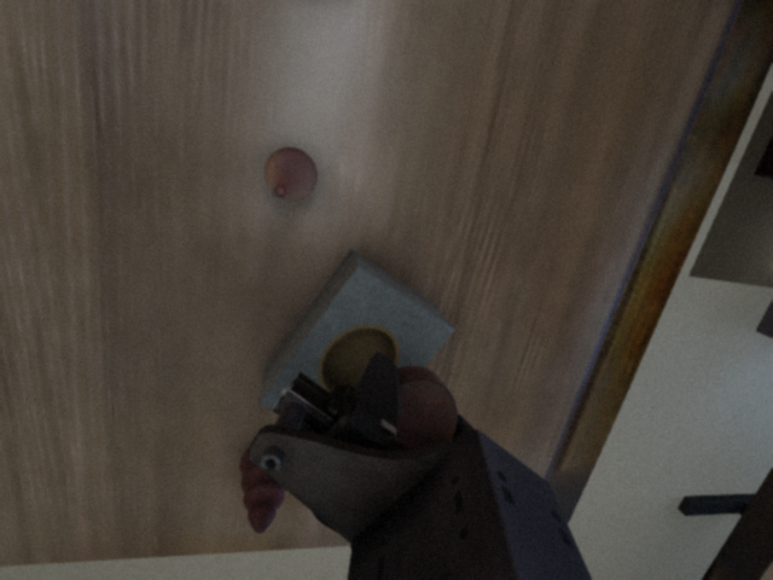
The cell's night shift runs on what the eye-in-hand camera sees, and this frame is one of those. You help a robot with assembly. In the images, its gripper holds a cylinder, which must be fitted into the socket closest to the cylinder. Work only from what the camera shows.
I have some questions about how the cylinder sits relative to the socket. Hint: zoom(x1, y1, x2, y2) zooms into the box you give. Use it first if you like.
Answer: zoom(270, 260, 500, 490)
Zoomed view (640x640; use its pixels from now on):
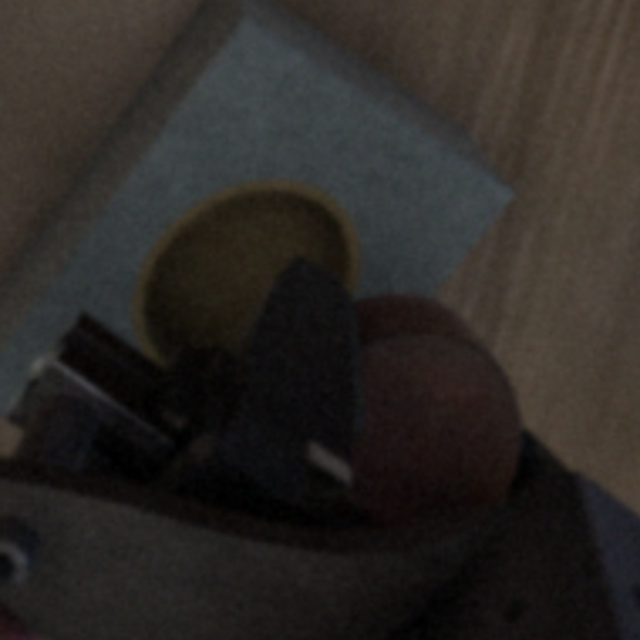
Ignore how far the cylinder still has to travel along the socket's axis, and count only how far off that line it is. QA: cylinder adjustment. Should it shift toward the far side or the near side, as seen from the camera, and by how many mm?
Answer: Near side, 4.6 mm
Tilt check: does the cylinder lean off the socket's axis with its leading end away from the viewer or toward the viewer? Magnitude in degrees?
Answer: 14° away
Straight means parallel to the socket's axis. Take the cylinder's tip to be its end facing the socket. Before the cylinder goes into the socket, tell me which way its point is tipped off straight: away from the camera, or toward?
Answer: Away
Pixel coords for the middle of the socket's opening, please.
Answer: (247, 288)
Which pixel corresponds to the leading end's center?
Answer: (372, 412)
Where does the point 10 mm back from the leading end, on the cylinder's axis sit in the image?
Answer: (383, 442)
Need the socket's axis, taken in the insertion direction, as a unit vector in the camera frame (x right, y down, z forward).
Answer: [-0.19, -0.35, 0.92]
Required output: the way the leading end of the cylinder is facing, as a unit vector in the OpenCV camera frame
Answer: [-0.11, -0.12, 0.99]
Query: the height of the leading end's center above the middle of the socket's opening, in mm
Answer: 37.6
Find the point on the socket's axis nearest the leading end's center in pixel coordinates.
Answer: (277, 418)
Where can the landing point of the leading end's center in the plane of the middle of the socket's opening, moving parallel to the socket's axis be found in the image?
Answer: (326, 285)
